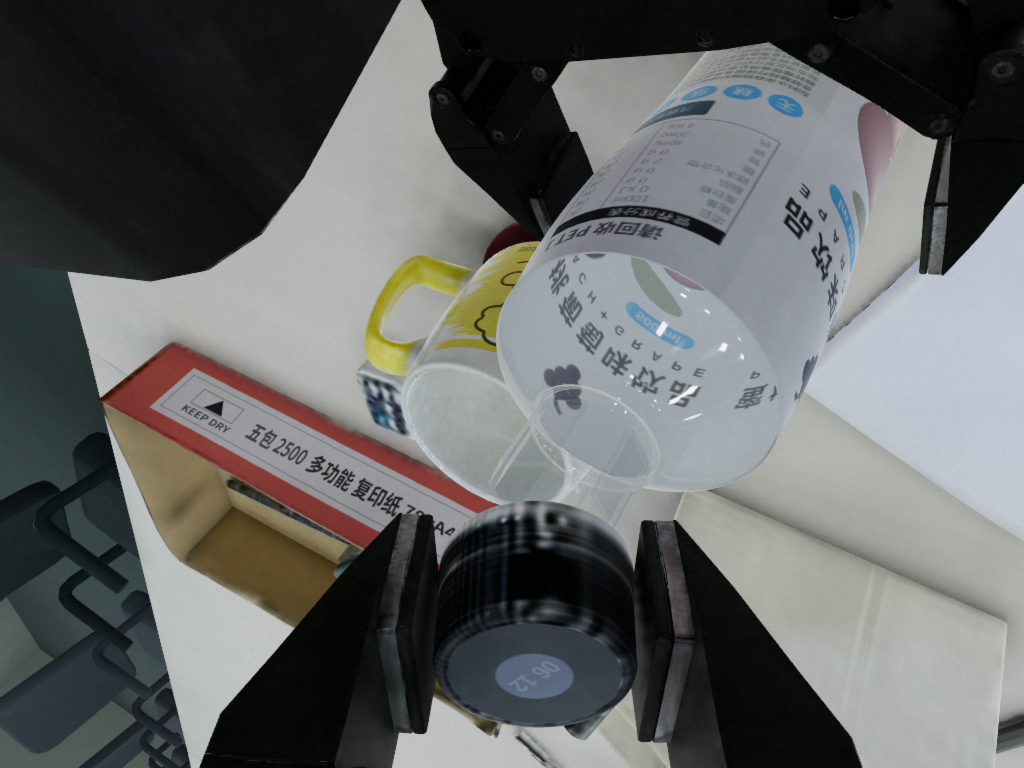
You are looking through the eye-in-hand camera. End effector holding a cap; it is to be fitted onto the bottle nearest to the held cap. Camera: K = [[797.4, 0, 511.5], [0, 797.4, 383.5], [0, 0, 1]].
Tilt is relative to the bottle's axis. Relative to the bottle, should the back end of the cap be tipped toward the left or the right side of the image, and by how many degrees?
Toward the left side, 22.2 degrees
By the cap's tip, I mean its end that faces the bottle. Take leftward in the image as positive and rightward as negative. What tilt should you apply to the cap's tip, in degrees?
-22.2°
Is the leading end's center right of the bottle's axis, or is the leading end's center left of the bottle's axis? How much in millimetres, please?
3.0 mm right
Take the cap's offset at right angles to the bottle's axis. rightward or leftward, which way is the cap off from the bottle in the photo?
rightward
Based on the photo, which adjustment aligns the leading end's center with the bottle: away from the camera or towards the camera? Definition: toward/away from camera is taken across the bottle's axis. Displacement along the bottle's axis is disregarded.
away
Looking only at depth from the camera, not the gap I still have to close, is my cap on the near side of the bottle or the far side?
It's on the near side.
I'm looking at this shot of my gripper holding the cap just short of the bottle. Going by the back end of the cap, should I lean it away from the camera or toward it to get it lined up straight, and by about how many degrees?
Away from the camera, 16.7°
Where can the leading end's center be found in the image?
(535, 567)
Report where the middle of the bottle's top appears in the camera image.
(550, 509)
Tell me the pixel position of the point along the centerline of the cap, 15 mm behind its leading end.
(534, 645)
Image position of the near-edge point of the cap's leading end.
(562, 501)
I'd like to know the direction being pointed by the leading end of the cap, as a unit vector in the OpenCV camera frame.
[0.04, -0.61, 0.80]
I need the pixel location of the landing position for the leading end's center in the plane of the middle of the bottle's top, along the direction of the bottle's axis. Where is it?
(572, 504)
